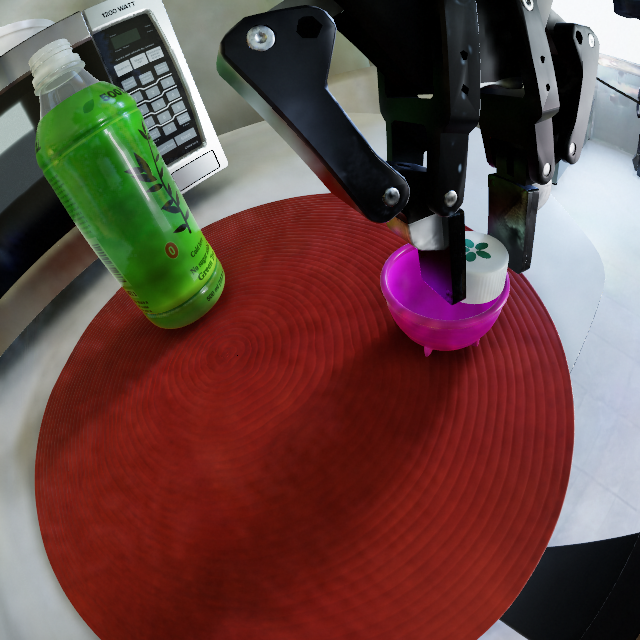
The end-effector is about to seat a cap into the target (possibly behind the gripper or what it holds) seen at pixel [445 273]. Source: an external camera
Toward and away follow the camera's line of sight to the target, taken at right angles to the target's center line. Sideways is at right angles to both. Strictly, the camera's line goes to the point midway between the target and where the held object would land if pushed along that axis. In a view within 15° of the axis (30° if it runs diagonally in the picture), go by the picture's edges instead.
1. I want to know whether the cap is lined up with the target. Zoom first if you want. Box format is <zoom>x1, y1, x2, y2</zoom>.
<zoom>350, 120, 630, 400</zoom>
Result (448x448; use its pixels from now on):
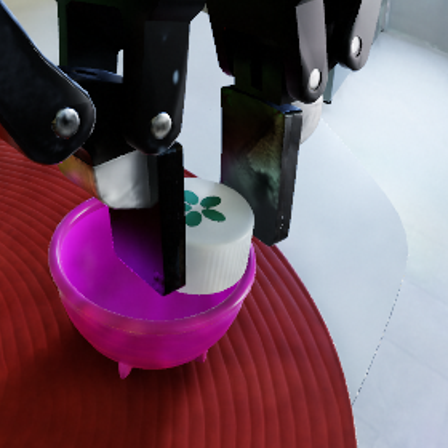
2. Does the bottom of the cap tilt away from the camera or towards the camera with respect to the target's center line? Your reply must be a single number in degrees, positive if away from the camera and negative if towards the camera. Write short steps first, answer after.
Bottom at (192, 256)
10 mm back along its center line: (195, 227)
If it were straight, that would be at (195, 227)
The difference has a component of 0.7 px away from the camera
At about 2.5 px/mm, that's 0.7 / 2.5 = 0.3 mm
Its tail end leans asin(0.3 / 10) = 2° that way, so its bottom points towards the camera
Final answer: -2
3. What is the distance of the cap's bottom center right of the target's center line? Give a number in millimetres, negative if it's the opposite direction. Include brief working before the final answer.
Bottom at (192, 256), target at (152, 245)
Gap along the axis ≈ 1.8 mm
Pushed straight in, it lands at (192, 261)
Its miss has a component of 40.8 px right
Scale that way ≈ 3.57 px/mm
Offset = 40.8 / 3.57 = 11.4 mm
Final answer: 11.4
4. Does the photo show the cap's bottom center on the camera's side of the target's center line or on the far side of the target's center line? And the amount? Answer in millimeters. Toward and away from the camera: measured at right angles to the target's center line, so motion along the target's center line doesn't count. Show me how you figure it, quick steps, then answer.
Bottom at (192, 256), target at (152, 245)
Gap along the axis ≈ 1.8 mm
Pushed straight in, it lands at (192, 261)
Its miss has a component of 12.4 px towards the camera
Scale that way ≈ 2.46 px/mm
Offset = 12.4 / 2.46 = 5.0 mm
Final answer: camera's side, 5.0 mm
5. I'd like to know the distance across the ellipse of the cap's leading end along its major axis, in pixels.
108 px
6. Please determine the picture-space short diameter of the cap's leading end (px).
73 px
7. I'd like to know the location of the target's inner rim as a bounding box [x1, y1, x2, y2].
[58, 189, 246, 318]
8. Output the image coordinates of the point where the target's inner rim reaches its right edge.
(246, 254)
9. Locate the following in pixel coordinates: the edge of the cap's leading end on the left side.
(139, 251)
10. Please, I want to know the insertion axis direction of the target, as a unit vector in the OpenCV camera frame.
[0.25, 0.64, 0.73]
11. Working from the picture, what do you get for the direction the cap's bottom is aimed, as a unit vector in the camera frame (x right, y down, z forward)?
[0.24, 0.66, 0.71]
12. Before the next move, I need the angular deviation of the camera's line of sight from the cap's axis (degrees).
49 degrees
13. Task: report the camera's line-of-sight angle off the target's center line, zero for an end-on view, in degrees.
48 degrees
